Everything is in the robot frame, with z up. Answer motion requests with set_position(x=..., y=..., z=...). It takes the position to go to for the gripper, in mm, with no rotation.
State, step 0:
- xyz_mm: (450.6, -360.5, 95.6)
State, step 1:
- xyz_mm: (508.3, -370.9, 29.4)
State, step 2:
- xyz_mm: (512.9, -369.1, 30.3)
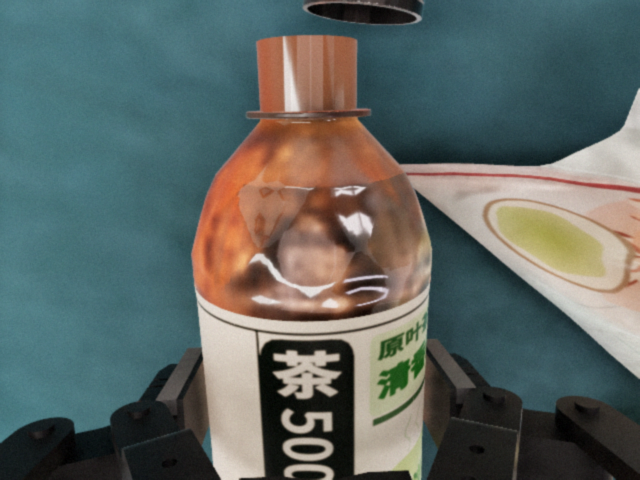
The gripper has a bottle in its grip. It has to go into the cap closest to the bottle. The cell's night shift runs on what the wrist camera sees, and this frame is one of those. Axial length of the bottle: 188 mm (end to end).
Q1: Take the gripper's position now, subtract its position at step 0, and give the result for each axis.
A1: (62.3, -8.6, -65.3)
